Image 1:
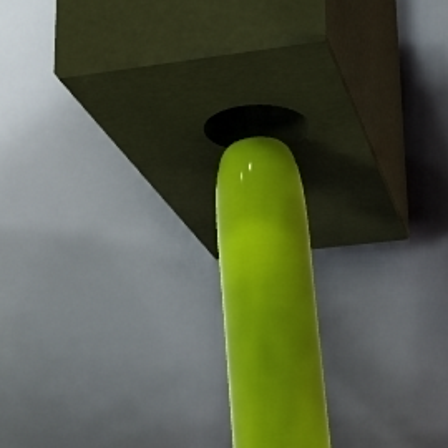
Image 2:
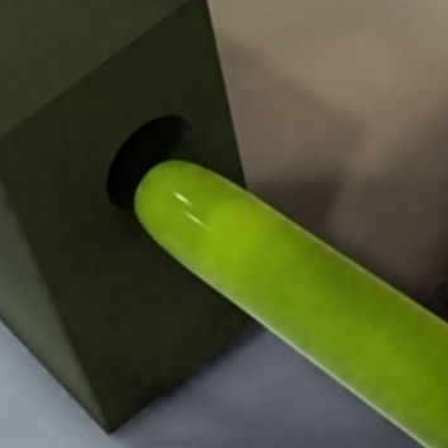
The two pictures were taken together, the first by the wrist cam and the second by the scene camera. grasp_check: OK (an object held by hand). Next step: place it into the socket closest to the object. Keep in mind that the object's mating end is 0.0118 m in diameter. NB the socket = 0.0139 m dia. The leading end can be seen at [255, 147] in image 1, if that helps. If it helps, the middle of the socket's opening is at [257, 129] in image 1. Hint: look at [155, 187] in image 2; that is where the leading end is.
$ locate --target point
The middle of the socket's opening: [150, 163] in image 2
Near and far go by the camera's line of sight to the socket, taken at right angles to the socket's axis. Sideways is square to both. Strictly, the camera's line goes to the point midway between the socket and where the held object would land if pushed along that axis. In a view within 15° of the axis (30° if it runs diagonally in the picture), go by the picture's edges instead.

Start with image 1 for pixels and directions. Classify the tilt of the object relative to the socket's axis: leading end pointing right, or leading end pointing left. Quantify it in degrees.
left, 4°
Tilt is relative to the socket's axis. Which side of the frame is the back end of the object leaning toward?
Right
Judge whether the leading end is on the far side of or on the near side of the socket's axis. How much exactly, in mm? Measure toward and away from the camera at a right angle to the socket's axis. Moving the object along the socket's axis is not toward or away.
far side, 3 mm
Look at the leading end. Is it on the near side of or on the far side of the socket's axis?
far side
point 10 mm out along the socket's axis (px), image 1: [258, 200]
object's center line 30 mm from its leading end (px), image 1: [275, 366]
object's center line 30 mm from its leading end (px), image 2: [338, 314]
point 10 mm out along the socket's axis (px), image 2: [202, 204]
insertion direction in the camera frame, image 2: [-0.51, -0.54, 0.67]
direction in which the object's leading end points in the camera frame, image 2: [-0.56, -0.50, 0.66]
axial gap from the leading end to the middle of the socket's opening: 1 mm
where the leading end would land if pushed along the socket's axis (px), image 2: [149, 181]
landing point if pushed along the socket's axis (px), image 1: [255, 138]
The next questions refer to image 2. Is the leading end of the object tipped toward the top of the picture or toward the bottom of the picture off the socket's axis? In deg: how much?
down, 3°
